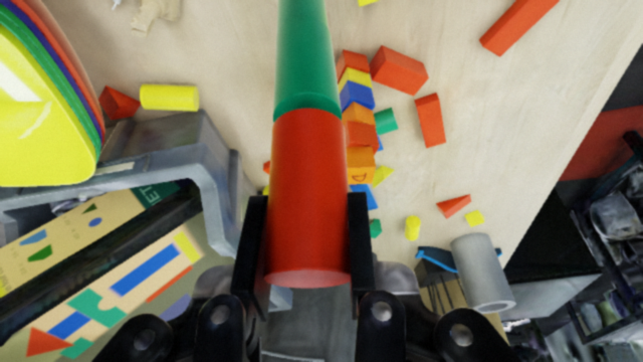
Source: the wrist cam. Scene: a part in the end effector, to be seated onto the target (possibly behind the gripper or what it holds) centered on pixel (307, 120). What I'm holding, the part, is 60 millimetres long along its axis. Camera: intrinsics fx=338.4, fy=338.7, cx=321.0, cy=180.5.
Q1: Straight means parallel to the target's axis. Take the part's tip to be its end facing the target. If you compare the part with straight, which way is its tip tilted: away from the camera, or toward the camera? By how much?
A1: Toward the camera, 8.4 degrees
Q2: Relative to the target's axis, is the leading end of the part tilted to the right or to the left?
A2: right
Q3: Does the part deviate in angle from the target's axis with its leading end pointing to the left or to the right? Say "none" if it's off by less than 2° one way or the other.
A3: right
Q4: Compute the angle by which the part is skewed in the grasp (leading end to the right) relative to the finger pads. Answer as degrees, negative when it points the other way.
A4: -0.3
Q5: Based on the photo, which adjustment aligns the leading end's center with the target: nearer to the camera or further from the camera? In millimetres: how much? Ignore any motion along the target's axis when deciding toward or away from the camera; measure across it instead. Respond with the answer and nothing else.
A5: 2 mm further
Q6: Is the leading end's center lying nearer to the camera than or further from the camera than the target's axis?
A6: nearer
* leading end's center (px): (308, 131)
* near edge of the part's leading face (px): (307, 107)
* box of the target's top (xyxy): [273, 93, 341, 143]
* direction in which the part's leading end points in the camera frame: [-0.02, -0.88, 0.47]
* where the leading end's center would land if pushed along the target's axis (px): (308, 117)
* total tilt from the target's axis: 8.8°
